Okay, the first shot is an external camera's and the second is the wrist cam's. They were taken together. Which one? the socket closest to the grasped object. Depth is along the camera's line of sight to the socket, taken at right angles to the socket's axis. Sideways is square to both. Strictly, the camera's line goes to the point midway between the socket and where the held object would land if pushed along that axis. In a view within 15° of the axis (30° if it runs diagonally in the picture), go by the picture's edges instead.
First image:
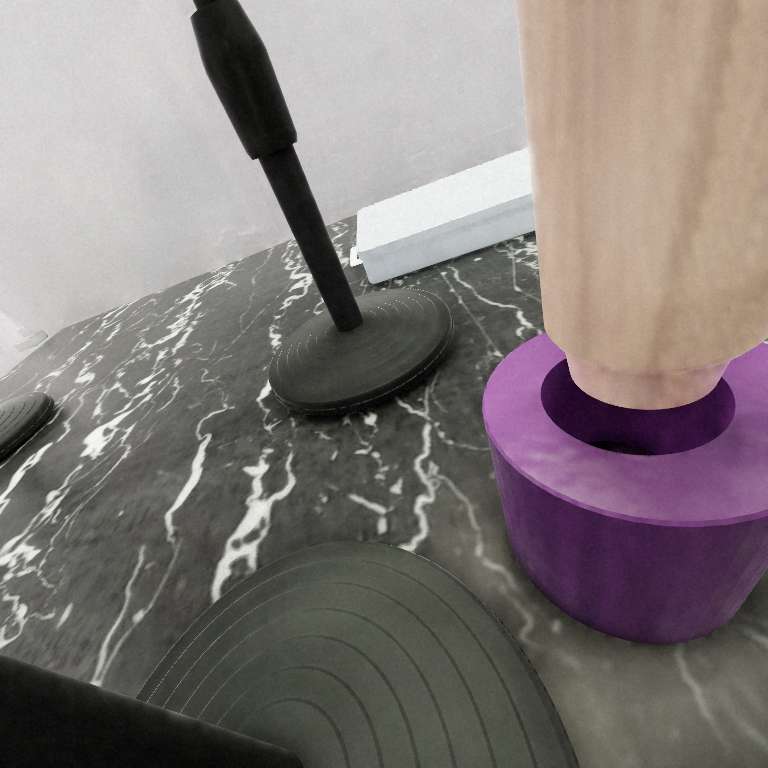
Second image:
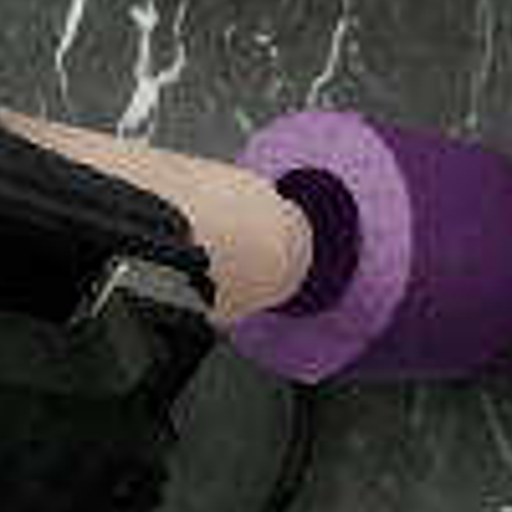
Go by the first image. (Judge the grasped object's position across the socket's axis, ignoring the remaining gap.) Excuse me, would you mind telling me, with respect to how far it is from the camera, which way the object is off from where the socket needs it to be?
Too near the camera
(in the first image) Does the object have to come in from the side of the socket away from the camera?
No
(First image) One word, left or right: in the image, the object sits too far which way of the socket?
right
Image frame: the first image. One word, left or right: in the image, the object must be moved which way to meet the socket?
left
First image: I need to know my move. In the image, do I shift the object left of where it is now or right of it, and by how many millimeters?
Left of it, 1.3 mm
